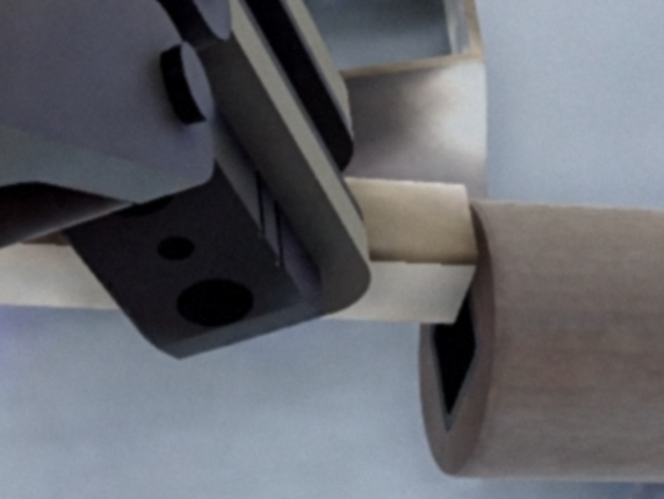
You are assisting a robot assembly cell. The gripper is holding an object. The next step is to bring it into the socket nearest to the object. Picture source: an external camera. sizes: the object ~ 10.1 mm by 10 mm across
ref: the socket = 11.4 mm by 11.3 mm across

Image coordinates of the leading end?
x=457, y=255
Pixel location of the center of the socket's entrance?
x=454, y=339
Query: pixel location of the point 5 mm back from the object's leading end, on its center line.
x=408, y=252
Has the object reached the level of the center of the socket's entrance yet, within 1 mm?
Yes
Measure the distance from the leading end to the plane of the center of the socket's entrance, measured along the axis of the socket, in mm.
0.4 mm
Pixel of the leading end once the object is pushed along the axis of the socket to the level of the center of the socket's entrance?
x=462, y=255
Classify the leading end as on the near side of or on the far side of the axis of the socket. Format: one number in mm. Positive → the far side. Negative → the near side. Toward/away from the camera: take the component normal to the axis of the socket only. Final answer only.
-1.3
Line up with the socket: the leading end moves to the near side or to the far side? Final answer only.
Far side
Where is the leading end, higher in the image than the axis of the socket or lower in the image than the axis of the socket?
Higher
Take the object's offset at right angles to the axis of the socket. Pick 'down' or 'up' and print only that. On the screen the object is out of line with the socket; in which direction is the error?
up
